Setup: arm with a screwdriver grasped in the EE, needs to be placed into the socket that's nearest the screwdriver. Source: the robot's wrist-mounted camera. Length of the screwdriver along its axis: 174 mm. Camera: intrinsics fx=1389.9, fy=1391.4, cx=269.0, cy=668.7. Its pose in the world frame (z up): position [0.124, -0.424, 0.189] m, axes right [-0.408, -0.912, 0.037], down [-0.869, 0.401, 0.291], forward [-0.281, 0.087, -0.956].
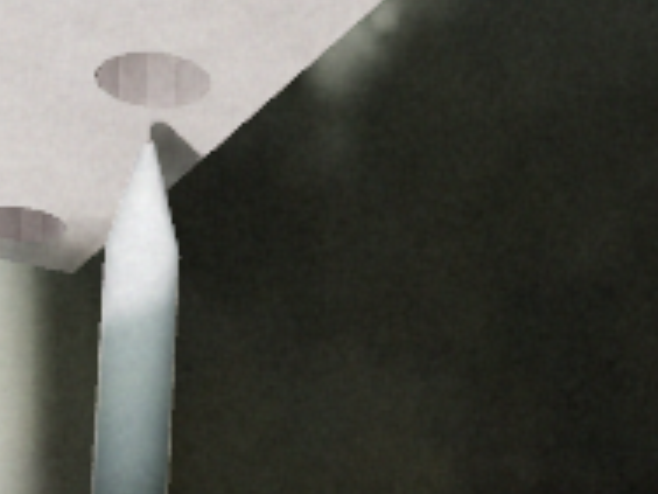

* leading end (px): [147, 146]
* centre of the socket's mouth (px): [153, 80]
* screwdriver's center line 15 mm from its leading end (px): [138, 345]
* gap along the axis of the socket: 3.1 mm
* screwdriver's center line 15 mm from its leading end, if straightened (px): [139, 353]
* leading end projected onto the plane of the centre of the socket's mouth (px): [149, 104]

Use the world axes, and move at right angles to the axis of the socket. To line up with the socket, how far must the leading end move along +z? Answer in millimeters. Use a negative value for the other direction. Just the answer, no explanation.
+3.3

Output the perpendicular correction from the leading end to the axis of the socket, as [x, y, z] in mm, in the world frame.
[0.9, -0.9, 3.3]

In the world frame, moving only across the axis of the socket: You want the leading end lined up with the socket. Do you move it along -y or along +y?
-y

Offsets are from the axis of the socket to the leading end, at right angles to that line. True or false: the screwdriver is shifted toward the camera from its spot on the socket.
False

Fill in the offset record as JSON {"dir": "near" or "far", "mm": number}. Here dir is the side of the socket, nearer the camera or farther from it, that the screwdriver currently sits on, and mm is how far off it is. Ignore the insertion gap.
{"dir": "far", "mm": 3.5}

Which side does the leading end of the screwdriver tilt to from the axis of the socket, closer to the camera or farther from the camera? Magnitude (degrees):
7° farther
